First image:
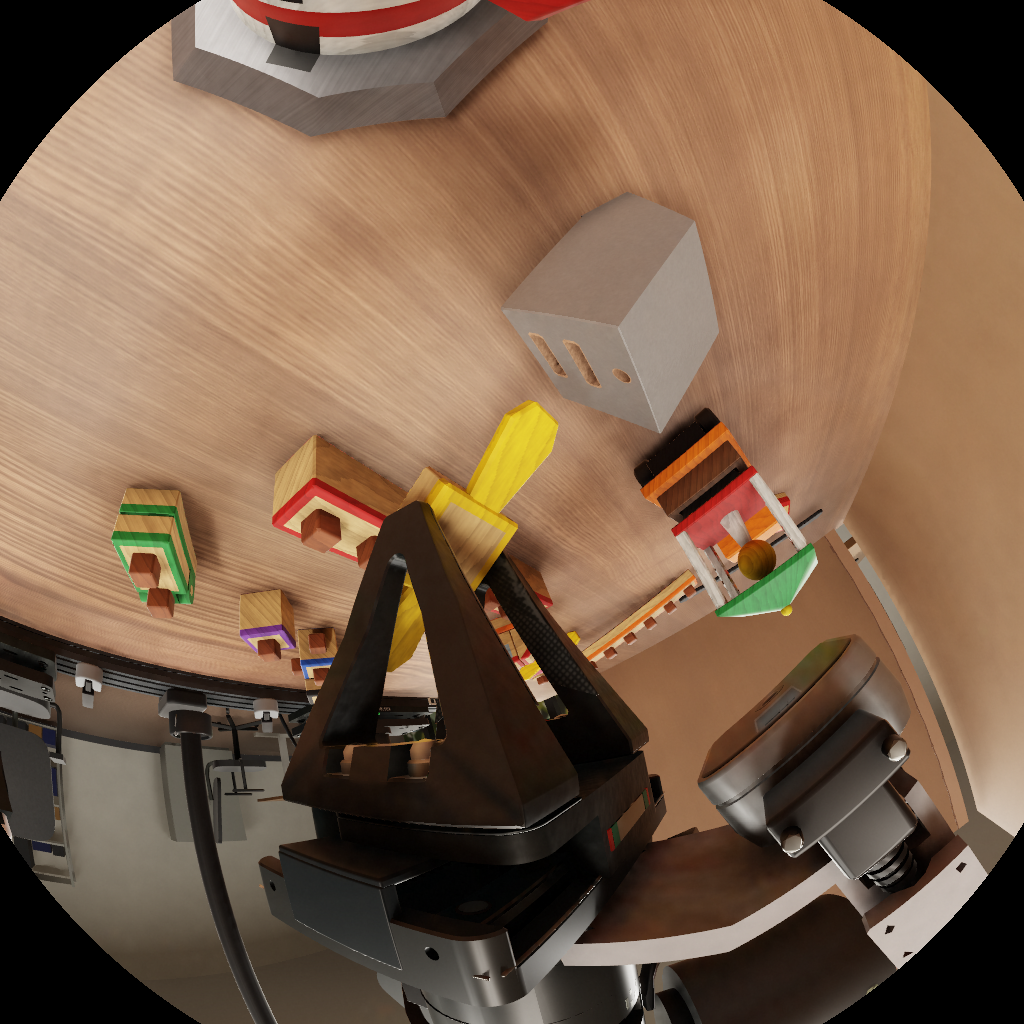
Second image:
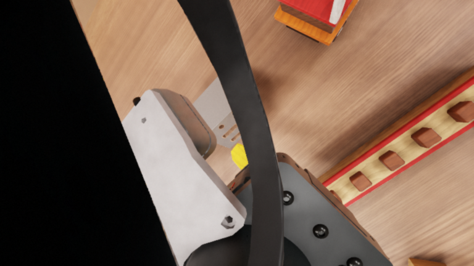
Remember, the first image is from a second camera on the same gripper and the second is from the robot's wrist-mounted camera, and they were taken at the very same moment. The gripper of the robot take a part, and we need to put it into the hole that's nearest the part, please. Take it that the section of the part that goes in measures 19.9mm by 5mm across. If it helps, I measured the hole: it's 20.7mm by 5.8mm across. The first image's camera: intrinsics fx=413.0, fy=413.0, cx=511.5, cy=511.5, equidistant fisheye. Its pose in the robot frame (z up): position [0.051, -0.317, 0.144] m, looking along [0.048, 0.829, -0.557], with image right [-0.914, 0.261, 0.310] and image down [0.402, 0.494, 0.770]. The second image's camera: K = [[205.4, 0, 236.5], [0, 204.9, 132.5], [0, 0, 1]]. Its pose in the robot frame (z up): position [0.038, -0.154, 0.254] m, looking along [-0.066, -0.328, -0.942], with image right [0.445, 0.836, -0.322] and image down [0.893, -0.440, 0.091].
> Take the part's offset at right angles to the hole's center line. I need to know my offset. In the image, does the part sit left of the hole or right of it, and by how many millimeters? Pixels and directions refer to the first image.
Left of it, 1.3 mm
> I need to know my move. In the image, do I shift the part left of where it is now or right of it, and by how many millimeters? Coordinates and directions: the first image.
Right of it, 1.3 mm
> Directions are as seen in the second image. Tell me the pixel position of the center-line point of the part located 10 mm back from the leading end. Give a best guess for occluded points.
(239, 154)
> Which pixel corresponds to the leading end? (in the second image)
(235, 147)
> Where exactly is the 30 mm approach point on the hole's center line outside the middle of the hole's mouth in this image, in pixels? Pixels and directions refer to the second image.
(241, 152)
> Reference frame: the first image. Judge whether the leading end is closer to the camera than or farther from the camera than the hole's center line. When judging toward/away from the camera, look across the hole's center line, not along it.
closer
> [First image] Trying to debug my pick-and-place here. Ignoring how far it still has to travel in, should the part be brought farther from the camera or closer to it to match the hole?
Farther
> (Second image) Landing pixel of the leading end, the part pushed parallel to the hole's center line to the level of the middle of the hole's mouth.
(227, 132)
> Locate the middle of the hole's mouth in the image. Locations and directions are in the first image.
(583, 364)
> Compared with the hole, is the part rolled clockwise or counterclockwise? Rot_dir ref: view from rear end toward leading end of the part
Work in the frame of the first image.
counterclockwise
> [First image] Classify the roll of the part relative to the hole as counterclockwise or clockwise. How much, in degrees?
9° counterclockwise
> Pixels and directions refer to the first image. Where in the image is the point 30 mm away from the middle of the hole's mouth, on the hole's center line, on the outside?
(530, 439)
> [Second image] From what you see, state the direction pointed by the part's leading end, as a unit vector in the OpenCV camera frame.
[-0.48, -0.67, 0.57]
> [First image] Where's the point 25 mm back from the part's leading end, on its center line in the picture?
(496, 481)
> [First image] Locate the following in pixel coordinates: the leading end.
(544, 411)
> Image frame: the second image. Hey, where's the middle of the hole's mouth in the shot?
(230, 131)
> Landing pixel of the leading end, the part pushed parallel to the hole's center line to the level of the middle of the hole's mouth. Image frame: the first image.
(582, 358)
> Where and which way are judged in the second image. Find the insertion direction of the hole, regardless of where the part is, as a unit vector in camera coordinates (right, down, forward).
[-0.40, -0.70, 0.59]
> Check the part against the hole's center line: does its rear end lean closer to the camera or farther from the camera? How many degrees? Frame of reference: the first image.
5° farther
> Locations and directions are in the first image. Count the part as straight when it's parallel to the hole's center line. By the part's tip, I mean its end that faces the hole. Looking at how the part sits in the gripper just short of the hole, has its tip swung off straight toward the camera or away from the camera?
Its tip has swung 5° toward the camera.
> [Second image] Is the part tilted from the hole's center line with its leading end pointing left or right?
left
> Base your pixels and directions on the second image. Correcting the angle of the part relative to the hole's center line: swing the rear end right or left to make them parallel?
left
